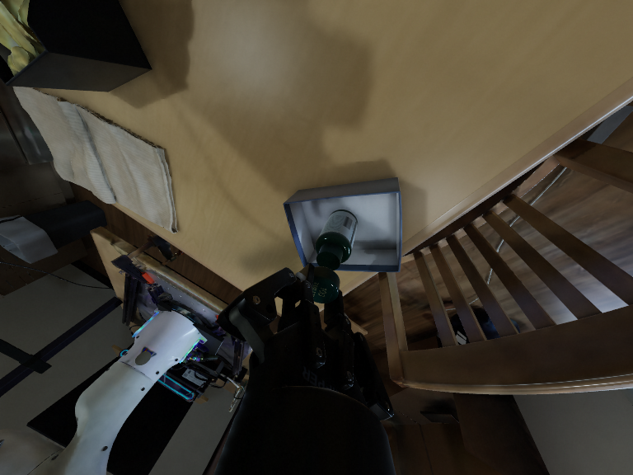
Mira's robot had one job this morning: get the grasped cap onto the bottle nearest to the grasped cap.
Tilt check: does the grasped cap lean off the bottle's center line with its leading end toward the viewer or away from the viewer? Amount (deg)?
Away, 4 deg

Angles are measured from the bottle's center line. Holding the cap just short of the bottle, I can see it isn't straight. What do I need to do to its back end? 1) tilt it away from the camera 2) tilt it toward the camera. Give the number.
1

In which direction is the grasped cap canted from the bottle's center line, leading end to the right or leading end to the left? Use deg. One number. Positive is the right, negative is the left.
-3

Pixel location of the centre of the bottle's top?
(327, 261)

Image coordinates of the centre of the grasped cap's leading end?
(322, 279)

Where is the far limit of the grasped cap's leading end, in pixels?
(318, 290)

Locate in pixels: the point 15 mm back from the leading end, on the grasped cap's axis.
(320, 289)

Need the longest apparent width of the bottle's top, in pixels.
25 px

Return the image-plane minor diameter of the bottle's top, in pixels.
18 px

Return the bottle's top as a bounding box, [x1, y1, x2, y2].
[316, 251, 340, 270]

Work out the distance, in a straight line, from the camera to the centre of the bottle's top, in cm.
23.8 cm

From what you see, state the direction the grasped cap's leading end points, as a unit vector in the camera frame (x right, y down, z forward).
[0.22, -0.51, 0.83]

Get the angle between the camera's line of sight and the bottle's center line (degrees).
43 deg

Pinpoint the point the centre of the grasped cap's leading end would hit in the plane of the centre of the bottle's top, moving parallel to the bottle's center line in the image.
(329, 262)
